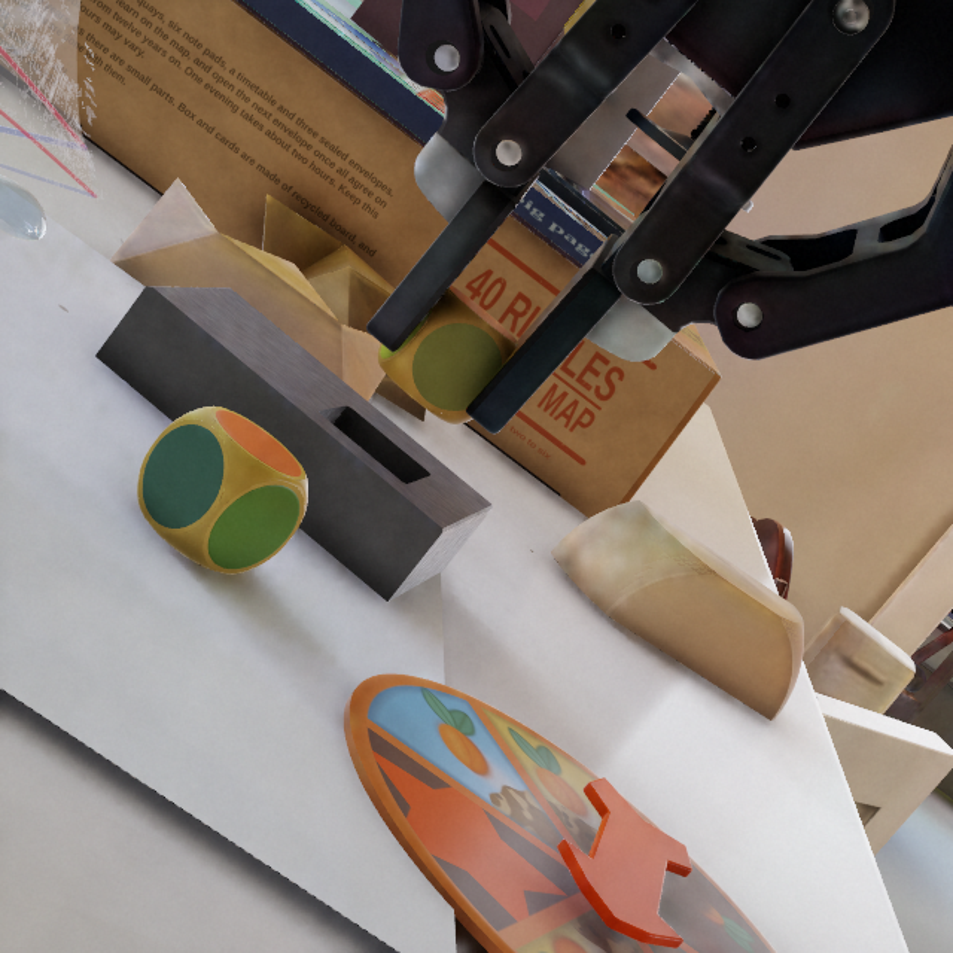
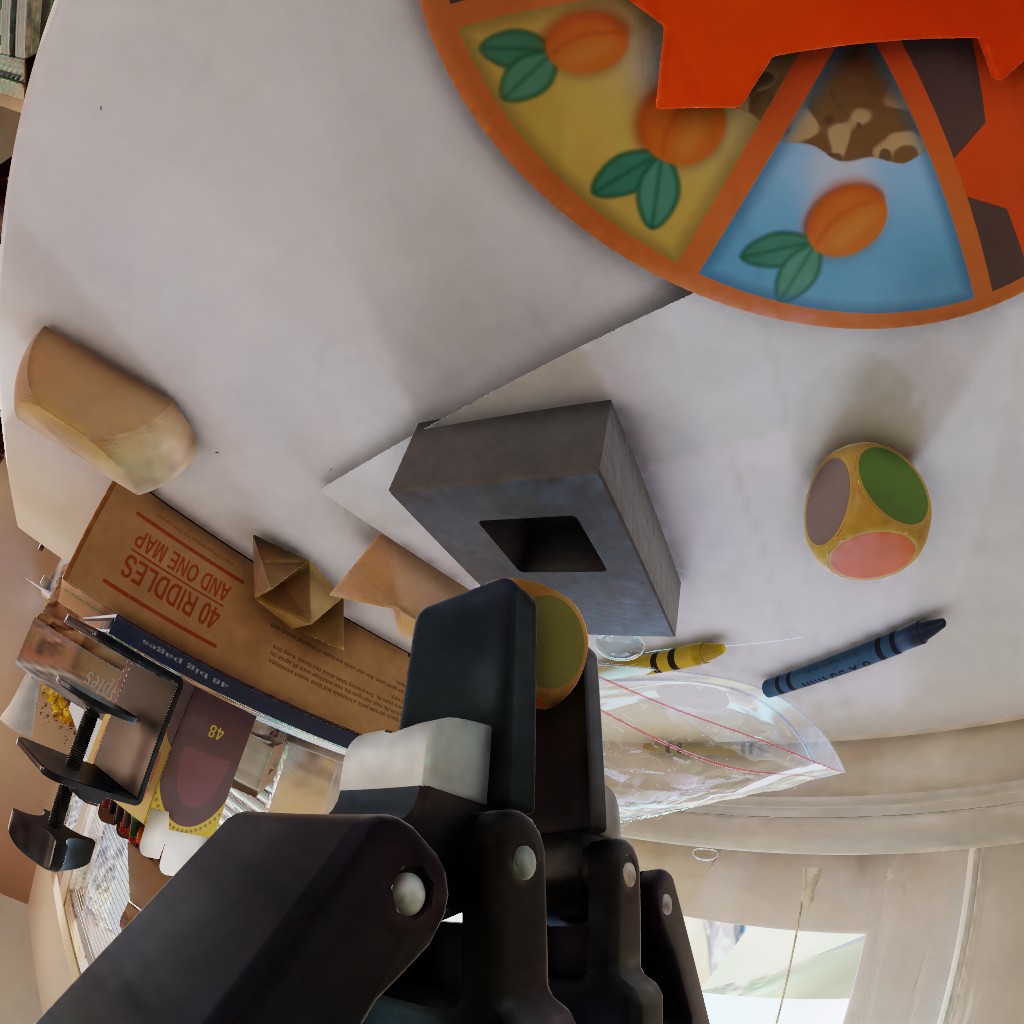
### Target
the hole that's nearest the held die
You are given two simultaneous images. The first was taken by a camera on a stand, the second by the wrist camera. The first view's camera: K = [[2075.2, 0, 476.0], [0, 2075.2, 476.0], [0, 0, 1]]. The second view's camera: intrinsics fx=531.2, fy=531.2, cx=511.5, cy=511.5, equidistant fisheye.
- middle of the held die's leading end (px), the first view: (415,392)
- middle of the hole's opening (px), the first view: (376,443)
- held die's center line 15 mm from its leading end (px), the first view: (467,330)
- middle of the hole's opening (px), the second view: (544,547)
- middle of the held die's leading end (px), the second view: (531,600)
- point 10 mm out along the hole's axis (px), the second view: (534,590)
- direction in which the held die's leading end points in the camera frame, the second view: [0.29, -0.81, 0.52]
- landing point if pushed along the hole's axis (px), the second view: (544,547)
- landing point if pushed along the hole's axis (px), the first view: (376,443)
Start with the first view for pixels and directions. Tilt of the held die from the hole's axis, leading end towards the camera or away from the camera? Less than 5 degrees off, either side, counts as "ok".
ok
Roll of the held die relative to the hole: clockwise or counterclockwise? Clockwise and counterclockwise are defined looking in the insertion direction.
counterclockwise
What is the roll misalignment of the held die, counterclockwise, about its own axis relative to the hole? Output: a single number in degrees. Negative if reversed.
26.2
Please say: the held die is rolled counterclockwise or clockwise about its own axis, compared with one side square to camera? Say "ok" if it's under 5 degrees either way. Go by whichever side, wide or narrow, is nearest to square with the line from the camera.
counterclockwise
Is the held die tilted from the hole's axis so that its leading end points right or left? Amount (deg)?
left, 2.1 degrees
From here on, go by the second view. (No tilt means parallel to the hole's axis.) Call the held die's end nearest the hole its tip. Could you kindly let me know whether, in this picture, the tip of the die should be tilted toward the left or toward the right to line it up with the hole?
The tip should be tilted toward the left.
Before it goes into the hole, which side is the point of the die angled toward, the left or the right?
It's angled toward the right.
